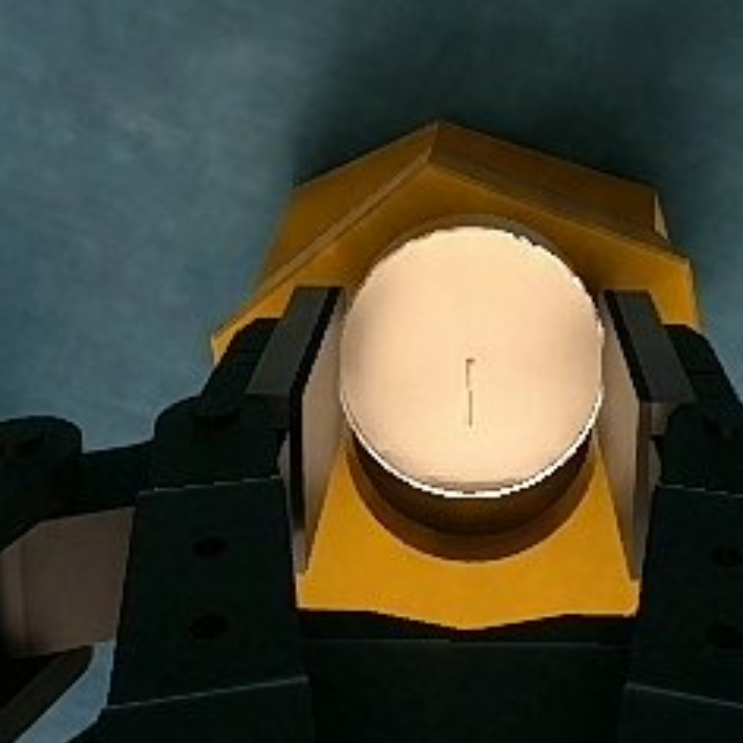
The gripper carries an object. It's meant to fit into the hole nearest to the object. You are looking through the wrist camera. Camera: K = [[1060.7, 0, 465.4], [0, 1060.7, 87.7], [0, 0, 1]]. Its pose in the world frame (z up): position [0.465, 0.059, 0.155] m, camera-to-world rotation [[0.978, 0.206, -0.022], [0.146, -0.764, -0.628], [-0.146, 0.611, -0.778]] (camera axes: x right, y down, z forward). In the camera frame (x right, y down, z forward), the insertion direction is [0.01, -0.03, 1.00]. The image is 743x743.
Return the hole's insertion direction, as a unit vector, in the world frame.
[-0.02, -0.60, -0.80]

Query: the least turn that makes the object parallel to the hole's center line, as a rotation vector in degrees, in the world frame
[1, 0, 0]

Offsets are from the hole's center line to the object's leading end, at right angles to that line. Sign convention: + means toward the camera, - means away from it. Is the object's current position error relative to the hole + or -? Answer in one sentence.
The error is +.

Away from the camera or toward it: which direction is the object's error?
Toward the camera.

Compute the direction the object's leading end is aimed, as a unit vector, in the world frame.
[-0.02, -0.61, -0.79]

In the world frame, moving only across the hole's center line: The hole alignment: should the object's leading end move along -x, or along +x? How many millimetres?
+x, 4 mm

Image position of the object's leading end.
[471, 336]

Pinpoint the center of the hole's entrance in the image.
[471, 436]

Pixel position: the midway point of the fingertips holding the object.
[470, 367]

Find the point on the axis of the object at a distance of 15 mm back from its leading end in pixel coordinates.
[470, 362]

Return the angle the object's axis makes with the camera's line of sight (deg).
14°

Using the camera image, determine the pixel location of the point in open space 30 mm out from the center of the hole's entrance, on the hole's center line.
[471, 519]

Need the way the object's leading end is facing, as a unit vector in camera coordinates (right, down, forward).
[0.01, -0.02, 1.00]

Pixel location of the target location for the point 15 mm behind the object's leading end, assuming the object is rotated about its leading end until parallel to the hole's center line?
[471, 364]

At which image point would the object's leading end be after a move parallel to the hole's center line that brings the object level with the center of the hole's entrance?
[471, 328]
